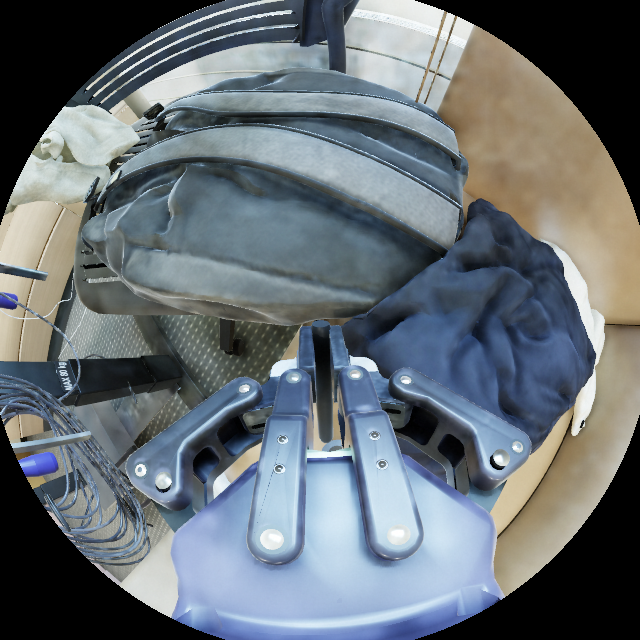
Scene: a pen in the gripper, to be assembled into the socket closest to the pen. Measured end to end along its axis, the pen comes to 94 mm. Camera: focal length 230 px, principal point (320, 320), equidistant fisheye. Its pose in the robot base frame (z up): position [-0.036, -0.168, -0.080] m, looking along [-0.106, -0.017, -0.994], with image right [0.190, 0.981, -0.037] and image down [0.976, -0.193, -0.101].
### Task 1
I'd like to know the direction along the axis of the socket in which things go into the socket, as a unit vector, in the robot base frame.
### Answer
[0.89, 0.00, -0.46]
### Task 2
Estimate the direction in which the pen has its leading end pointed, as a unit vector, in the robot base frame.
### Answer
[0.86, -0.14, -0.48]
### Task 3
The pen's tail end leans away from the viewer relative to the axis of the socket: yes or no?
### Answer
No
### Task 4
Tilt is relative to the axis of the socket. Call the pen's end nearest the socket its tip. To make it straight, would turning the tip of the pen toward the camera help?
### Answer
Yes
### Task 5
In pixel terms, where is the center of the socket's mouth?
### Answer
(336, 451)
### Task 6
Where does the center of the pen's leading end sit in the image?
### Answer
(326, 438)
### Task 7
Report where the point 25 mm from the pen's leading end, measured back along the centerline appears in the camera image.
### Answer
(325, 416)
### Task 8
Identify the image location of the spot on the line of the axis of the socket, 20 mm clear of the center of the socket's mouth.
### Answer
(332, 436)
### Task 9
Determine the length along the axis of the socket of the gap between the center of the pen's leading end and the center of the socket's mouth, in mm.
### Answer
18.3
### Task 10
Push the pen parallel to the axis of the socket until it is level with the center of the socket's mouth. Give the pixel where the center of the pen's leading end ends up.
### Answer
(330, 452)
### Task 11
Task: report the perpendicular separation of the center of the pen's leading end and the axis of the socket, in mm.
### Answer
4.9
